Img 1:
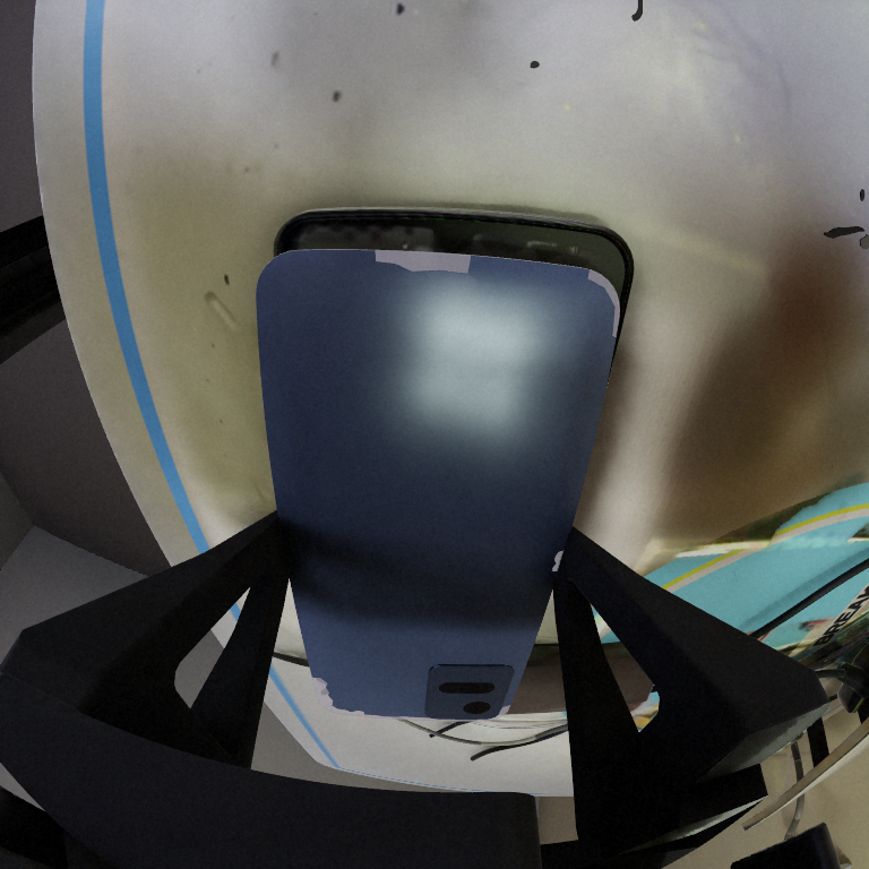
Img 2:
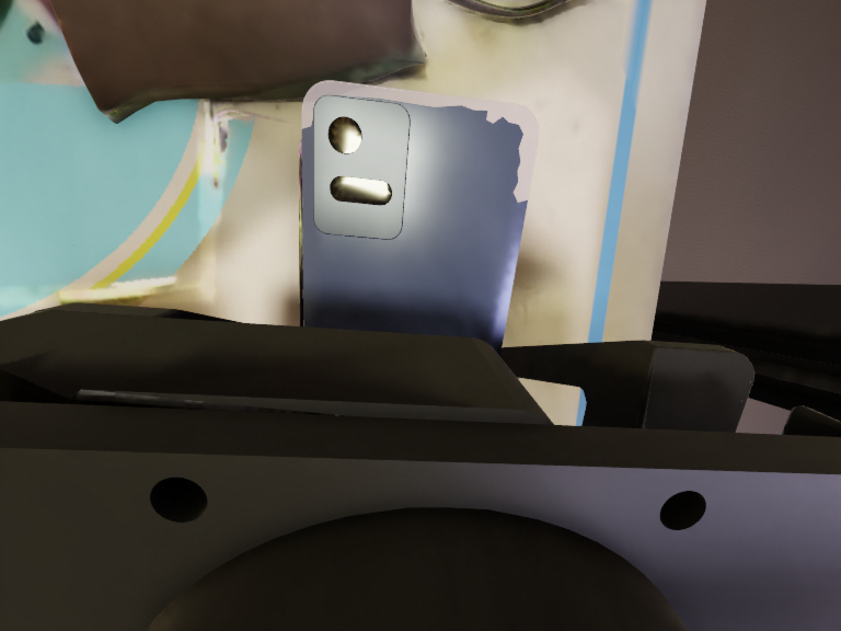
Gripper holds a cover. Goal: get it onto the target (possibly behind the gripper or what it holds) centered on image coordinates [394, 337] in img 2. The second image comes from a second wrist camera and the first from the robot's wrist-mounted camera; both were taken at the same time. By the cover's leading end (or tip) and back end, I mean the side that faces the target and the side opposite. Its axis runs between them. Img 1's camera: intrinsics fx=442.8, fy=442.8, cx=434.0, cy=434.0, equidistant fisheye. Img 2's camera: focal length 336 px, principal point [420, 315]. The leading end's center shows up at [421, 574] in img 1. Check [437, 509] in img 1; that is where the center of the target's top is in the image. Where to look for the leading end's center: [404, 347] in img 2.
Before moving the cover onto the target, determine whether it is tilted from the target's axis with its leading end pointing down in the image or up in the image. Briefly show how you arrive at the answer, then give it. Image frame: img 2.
Leading end at [404, 347]
10 mm back along its center line: [404, 359]
If it were straight, that would be at [408, 354]
The difference has a component of 5.2 px down in the image
At about 2.88 px/mm, that's 5.2 / 2.88 = 1.8 mm
Its back end leans asin(1.8 / 10) = 10° that way, so its leading end points up in the image
Final answer: up
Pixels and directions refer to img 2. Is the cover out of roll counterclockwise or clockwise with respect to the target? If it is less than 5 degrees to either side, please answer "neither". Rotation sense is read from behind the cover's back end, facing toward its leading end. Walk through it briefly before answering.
Across its leading end, its midline runs from [304, 341] to [499, 354]
Matched to the target, that would run from [304, 344] to [500, 351]
So it's rolled about 2° clockwise
Final answer: neither
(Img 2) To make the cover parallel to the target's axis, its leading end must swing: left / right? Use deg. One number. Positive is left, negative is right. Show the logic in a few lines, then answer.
Leading end at [404, 347]
10 mm back along its center line: [404, 359]
If it were straight, that would be at [408, 354]
The difference has a component of 4.2 px left
At about 2.92 px/mm, that's 4.2 / 2.92 = 1.4 mm
Its back end leans asin(1.4 / 10) = 8° that way, so its leading end points right
Final answer: 8
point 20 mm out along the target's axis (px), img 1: [427, 563]
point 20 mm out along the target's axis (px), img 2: [400, 346]
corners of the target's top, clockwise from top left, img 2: [297, 122], [491, 146], [469, 506], [298, 524]
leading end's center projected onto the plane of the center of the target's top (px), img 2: [395, 336]
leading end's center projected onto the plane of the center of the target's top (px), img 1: [434, 510]
